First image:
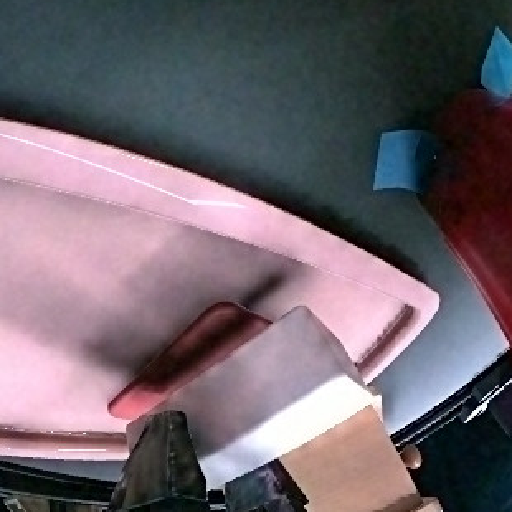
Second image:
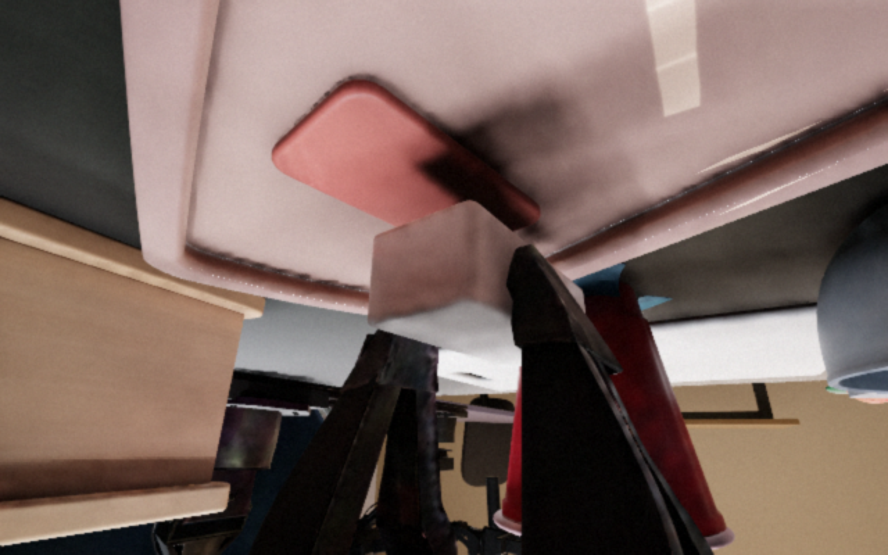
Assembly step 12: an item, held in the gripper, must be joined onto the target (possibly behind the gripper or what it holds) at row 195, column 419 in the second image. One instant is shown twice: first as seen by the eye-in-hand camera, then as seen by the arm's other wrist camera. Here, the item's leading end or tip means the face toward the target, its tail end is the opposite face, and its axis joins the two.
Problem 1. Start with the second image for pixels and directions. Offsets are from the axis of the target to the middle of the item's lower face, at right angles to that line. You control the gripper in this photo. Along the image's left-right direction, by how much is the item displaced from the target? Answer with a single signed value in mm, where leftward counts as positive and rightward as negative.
-22.1 mm
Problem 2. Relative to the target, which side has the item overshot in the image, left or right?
Right
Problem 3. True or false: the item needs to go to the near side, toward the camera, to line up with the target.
True
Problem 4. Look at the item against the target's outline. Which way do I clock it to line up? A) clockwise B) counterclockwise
B
